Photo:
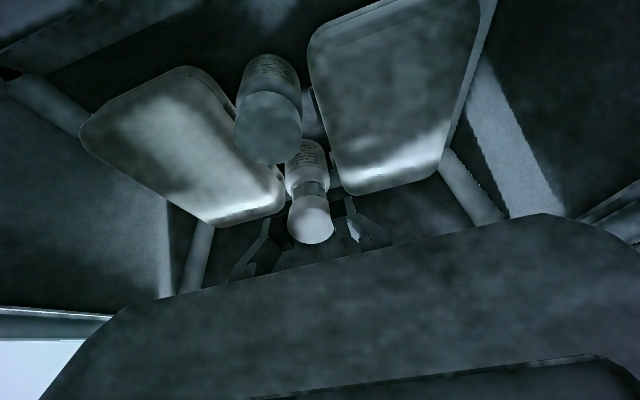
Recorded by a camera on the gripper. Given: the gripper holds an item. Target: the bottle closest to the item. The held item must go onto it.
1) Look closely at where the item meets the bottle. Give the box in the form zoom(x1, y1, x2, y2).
zoom(260, 160, 360, 260)
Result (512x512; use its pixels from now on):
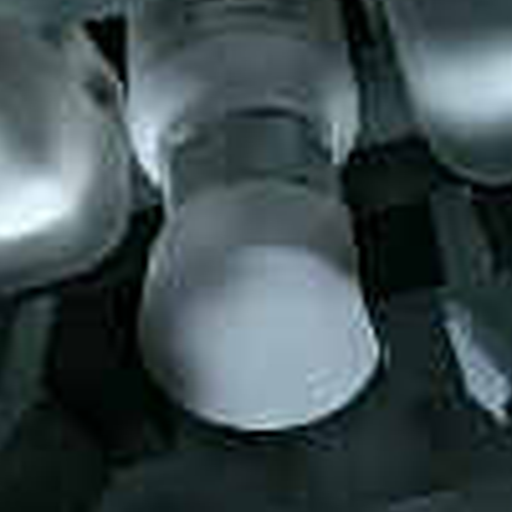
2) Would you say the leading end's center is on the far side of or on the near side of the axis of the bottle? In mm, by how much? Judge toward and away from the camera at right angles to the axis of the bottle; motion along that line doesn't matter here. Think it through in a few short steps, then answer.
Leading end at (263, 273), bottle at (255, 232)
Gap along the axis ≈ 5.5 mm
Pushed straight on, it lands at (259, 240)
Its miss has a component of 7.6 px to the far side
Scale that way ≈ 4.32 px/mm
Offset = 7.6 / 4.32 = 1.8 mm
So: 1.8 mm to the far side
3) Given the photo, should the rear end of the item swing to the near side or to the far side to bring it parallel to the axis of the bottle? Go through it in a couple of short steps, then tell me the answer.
If it were straight, the item would be seen about 57° from end-on
It's seen about 36° from end-on
Its rear end leans 57 - 36 = 21° to the near side, so its leading end points to the far side
So: far side
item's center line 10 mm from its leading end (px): (260, 322)
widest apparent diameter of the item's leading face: 225 px
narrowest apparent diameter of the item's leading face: 181 px
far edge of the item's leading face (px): (268, 359)
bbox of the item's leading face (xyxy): [150, 178, 375, 359]
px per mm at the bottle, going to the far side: 4.4
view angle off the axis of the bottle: 54°
